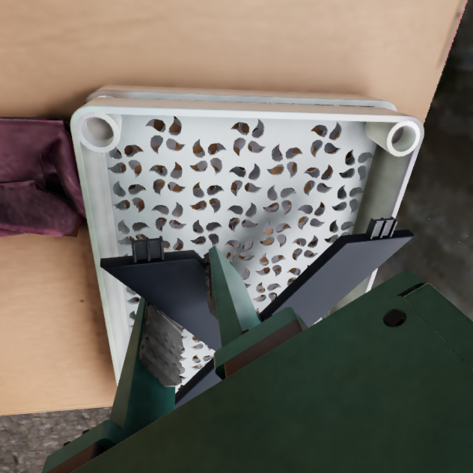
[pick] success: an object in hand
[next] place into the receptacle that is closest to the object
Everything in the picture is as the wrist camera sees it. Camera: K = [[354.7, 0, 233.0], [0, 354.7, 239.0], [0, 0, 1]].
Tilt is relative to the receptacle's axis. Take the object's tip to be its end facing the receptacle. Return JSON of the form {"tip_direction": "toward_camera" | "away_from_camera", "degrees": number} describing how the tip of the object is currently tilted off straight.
{"tip_direction": "toward_camera", "degrees": 5}

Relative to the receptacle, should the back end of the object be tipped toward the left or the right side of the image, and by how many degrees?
Toward the left side, 5 degrees

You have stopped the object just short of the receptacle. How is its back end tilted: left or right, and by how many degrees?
Right, 5°

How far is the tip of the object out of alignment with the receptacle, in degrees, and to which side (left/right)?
5 degrees, left

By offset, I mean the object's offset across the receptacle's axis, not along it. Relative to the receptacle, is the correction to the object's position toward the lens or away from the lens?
Away from the lens

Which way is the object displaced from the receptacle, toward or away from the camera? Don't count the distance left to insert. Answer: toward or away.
toward

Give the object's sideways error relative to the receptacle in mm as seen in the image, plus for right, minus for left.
+6.0 mm

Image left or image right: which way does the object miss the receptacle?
Image right
